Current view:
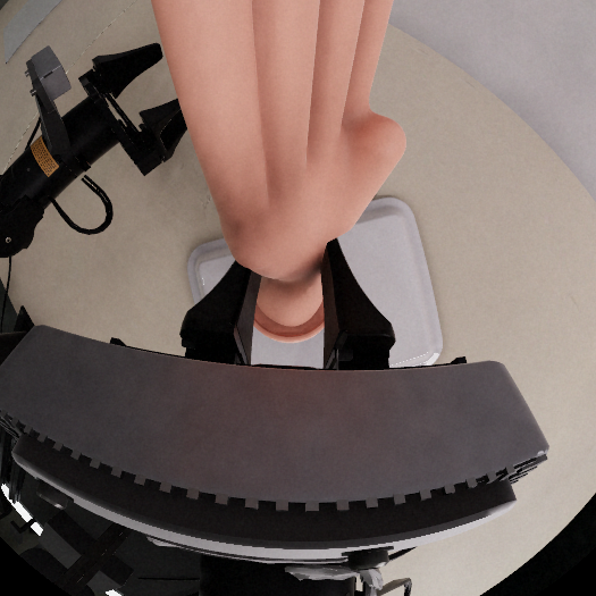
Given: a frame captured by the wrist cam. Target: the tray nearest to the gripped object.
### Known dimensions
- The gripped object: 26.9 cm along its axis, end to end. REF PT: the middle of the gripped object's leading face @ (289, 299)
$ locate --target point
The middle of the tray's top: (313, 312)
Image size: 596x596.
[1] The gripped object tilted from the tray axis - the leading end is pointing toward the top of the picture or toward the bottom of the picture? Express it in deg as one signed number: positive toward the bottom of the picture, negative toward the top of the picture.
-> 18
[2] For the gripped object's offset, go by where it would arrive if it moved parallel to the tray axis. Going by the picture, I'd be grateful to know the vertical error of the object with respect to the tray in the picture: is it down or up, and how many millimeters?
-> Up, 16.2 mm
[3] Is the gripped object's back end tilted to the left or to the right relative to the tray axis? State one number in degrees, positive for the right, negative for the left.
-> 5
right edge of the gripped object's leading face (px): (333, 300)
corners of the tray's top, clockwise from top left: (195, 261), (399, 210), (432, 354), (231, 399)
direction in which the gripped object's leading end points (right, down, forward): [-0.03, 0.41, 0.91]
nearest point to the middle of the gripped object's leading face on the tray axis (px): (311, 318)
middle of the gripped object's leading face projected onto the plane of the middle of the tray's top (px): (294, 295)
